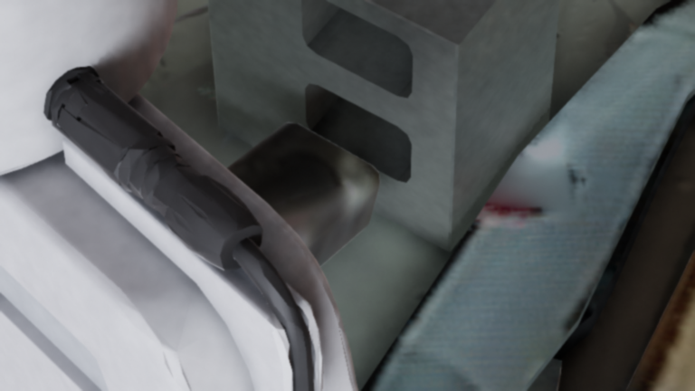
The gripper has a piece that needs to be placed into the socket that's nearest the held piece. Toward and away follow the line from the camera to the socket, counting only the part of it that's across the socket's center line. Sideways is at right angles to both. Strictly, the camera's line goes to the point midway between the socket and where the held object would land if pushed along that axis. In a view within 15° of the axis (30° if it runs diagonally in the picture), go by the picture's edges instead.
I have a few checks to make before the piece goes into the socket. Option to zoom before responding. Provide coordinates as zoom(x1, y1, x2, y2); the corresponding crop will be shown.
zoom(210, 30, 430, 250)
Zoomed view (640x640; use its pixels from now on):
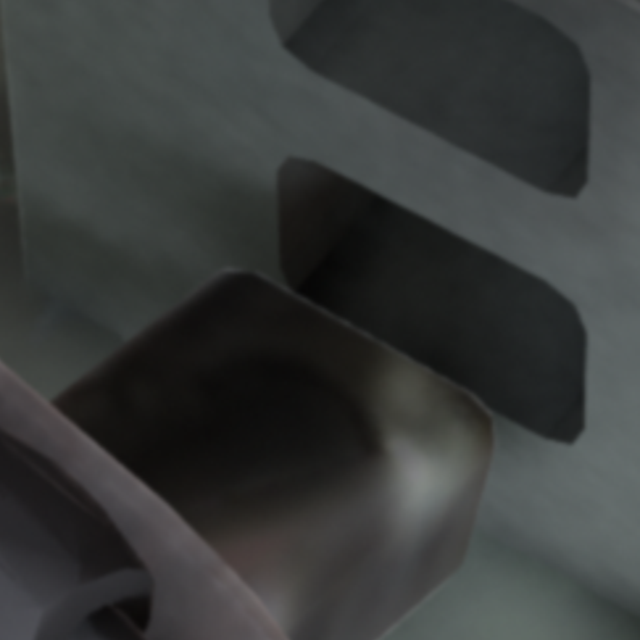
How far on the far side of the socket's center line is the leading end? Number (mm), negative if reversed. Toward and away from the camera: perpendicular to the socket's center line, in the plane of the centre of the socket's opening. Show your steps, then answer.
Leading end at (348, 412), socket at (430, 300)
Gap along the axis ≈ 12.9 mm
Pushed straight in, it lands at (431, 315)
Its miss has a component of 11.1 px further from the camera
Scale that way ≈ 5.67 px/mm
Offset = 11.1 / 5.67 = 2.0 mm
Answer: 2.0
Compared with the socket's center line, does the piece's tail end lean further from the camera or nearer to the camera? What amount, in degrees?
16° nearer
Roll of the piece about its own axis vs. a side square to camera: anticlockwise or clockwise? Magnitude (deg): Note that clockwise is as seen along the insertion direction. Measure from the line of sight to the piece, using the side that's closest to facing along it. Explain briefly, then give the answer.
Across its leading end, its midline runs from (209, 332) to (489, 494)
Square to the camera, that would run from (236, 284) to (460, 541)
So it's rolled about 26° anticlockwise
Answer: 26° anticlockwise
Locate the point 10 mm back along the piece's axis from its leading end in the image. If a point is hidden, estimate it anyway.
(286, 467)
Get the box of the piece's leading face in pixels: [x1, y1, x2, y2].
[189, 243, 513, 581]
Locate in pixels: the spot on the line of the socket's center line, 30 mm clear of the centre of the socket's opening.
(235, 530)
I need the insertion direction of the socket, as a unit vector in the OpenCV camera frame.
[0.56, -0.67, 0.48]
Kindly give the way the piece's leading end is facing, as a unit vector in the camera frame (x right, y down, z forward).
[0.53, -0.48, 0.70]
